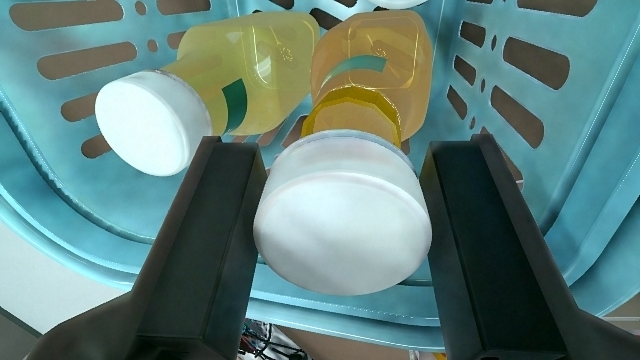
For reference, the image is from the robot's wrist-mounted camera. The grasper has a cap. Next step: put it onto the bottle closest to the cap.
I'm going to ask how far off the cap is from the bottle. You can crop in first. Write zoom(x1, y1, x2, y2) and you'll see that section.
zoom(190, 60, 440, 310)
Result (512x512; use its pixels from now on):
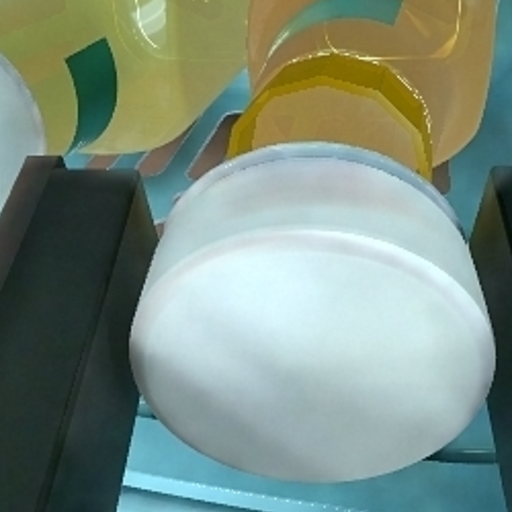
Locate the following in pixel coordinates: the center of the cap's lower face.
[309, 279]
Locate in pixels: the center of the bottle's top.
[323, 179]
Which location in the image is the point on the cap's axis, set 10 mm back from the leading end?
[308, 335]
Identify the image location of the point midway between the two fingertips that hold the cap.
[311, 200]
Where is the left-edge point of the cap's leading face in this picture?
[157, 246]
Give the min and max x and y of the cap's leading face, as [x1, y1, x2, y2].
[157, 139, 468, 383]
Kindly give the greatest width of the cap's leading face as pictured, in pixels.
312
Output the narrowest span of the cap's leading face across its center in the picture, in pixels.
242
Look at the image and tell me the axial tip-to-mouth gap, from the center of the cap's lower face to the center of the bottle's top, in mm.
25.1
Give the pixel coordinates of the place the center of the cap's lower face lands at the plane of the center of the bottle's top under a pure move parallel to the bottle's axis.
[337, 189]
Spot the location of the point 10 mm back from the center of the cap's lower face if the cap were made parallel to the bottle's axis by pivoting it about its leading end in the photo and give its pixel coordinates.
[294, 330]
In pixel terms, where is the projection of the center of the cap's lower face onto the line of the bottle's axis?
[291, 267]
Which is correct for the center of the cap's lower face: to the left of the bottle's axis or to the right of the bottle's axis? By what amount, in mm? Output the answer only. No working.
2.7 mm right
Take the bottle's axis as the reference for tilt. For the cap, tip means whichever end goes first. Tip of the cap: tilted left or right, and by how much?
Left by 10°
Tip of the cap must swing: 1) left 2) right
2
